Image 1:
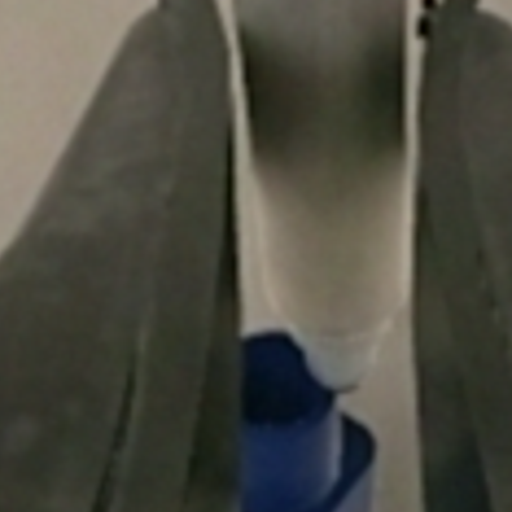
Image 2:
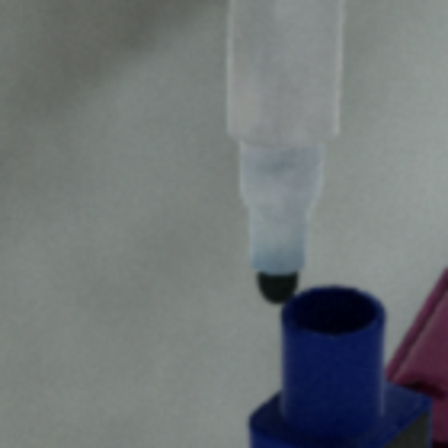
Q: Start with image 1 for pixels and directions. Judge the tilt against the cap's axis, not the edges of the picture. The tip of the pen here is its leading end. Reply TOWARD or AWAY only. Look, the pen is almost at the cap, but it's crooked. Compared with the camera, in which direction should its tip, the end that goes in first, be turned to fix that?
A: TOWARD
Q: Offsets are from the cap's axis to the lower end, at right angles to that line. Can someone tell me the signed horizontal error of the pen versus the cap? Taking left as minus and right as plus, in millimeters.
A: +4.8 mm
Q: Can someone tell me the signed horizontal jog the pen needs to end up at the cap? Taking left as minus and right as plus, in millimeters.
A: -4.8 mm
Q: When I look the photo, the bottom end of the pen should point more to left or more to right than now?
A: left
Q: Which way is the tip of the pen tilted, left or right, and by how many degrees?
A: Right, 2 degrees
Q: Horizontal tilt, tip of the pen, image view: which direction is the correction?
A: Left
